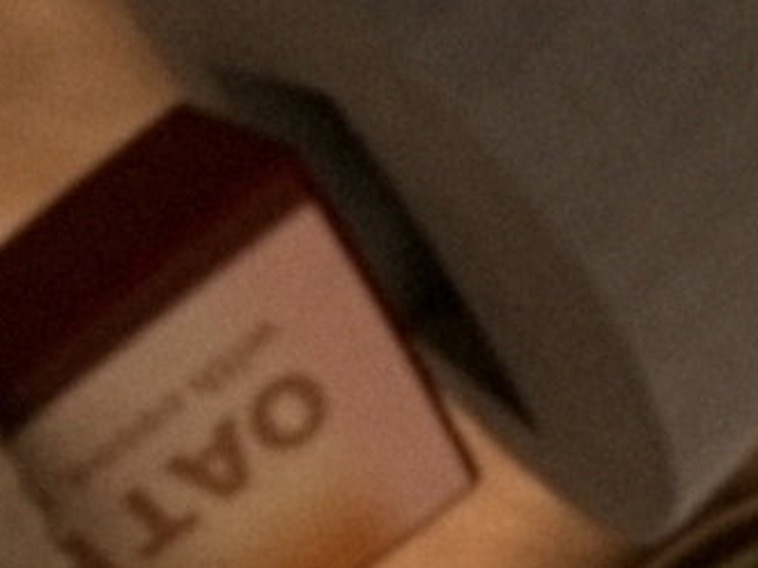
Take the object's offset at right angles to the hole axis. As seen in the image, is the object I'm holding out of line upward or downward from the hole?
downward

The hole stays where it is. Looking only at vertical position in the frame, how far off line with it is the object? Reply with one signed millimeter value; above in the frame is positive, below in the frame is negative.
-0.8 mm

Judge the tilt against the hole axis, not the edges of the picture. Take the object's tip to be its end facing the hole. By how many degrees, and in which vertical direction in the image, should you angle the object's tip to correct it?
4° up

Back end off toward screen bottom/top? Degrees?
Toward screen top, 4°

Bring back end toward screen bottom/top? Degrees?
Toward screen bottom, 4°
